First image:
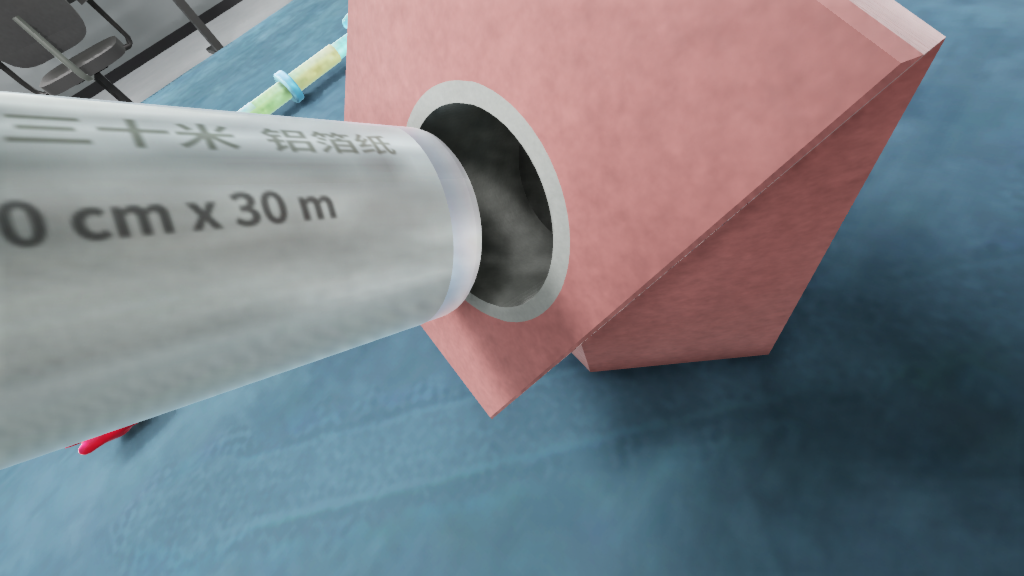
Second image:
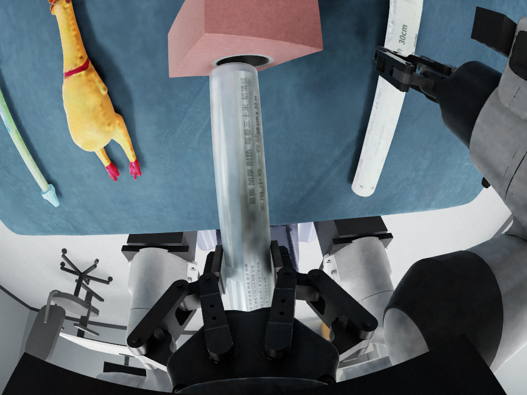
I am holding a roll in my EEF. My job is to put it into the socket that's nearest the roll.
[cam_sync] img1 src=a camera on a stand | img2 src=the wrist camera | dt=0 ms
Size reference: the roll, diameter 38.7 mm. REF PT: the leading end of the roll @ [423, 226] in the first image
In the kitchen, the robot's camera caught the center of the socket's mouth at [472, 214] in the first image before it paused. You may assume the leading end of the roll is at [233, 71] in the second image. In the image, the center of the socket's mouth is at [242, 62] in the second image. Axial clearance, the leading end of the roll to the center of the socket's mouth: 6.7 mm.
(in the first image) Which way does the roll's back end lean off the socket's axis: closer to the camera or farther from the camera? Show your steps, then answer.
If it were straight, the roll would be seen about 61° from end-on
It's seen about 54° from end-on
Its back end leans 61 - 54 = 7° closer to the camera, so its leading end points farther from the camera
=> Closer
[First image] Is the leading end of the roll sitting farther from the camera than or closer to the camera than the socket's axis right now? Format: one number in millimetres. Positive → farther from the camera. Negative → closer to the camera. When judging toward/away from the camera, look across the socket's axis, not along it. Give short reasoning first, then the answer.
The first image: leading end at [423, 226], socket at [472, 214]
The second image: leading end at [233, 71], socket at [242, 62]
Let g be the gap along the axis, d the offset away from the first image's camera, and s the offset downward in the first image
s ≈ -1.5 mm
In the first image it looks 10.5 mm out along the axis: 0.81 g + 0.59 d + 0.01 s = 10.5
In the second image it looks -8.2 mm across the axis (right is positive): -0.85 d + 0.53 s = -8.2
Solving: g = 6.6 mm, d = 8.7 mm
=> 8.7
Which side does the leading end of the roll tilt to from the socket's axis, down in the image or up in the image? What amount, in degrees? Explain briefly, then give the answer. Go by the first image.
Leading end at [423, 226]
50 mm back along its center line: [81, 270]
If it were straight, that would be at [118, 343]
The difference has a component of 79.1 px up in the image
At about 8.36 px/mm, that's 79.1 / 8.36 = 9.5 mm
Its back end leans asin(9.5 / 50) = 11° that way, so its leading end points down in the image
=> Down, 11 degrees
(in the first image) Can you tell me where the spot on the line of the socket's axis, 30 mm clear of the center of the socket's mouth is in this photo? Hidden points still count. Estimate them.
[331, 271]
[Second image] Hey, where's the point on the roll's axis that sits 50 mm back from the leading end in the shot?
[236, 130]
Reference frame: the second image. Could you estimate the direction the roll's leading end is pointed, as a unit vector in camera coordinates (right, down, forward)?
[-0.08, -0.99, -0.10]
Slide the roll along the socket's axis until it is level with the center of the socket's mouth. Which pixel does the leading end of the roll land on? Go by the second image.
[232, 63]
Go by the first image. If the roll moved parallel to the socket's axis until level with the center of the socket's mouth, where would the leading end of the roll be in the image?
[448, 216]
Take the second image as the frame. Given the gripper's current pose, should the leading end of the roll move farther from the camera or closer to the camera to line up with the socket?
Closer
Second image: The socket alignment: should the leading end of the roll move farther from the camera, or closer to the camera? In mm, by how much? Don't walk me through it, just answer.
Closer, 3.5 mm
